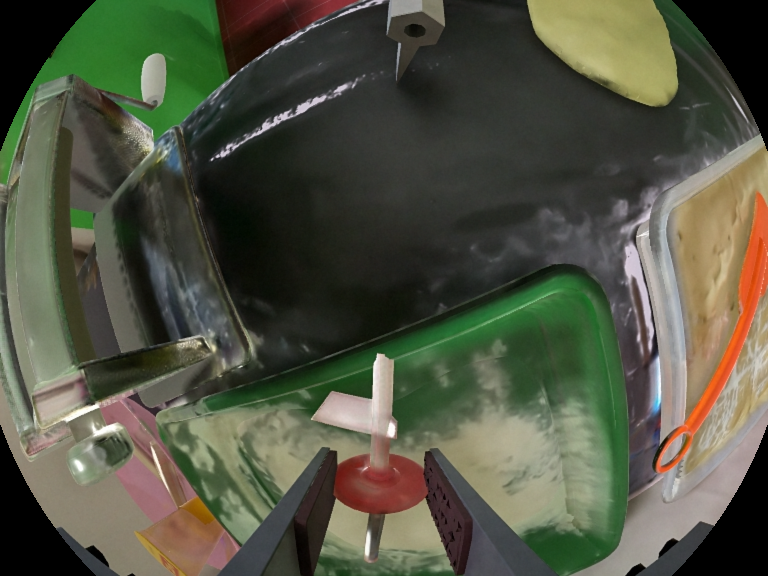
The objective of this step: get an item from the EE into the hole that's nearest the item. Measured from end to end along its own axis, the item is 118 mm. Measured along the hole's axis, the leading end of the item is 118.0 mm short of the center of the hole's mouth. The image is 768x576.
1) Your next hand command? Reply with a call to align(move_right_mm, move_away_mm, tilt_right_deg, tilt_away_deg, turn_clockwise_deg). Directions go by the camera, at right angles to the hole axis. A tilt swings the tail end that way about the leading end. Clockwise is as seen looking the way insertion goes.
align(5.9, 0.0, 0, 1, 0)
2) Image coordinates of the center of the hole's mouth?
(415, 30)
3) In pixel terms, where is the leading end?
(383, 351)
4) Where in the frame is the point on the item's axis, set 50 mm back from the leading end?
(377, 470)
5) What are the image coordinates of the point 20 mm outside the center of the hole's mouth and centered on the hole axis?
(414, 66)
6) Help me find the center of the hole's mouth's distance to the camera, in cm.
12.2 cm
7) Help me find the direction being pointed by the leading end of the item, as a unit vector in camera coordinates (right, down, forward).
[0.05, -1.00, -0.09]
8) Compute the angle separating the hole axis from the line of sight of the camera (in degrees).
43.6 degrees
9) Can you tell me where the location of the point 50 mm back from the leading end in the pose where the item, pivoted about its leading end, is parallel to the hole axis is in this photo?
(377, 468)
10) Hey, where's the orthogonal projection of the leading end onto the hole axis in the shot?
(402, 352)
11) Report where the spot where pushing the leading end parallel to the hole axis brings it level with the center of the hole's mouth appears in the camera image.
(399, 30)
